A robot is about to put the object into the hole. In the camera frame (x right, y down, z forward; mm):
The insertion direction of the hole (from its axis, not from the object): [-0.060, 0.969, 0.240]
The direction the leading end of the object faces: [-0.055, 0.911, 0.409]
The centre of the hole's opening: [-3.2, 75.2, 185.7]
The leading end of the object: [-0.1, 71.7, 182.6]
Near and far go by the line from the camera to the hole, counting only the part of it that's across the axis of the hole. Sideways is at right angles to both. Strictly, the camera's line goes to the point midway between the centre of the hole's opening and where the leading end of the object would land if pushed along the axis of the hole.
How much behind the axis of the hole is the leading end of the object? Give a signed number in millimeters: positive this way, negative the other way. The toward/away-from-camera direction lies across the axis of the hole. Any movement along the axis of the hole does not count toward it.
-2

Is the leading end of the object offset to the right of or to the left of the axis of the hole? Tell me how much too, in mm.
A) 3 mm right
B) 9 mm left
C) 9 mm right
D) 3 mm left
A

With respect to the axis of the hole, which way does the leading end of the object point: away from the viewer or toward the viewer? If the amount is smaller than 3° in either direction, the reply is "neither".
away
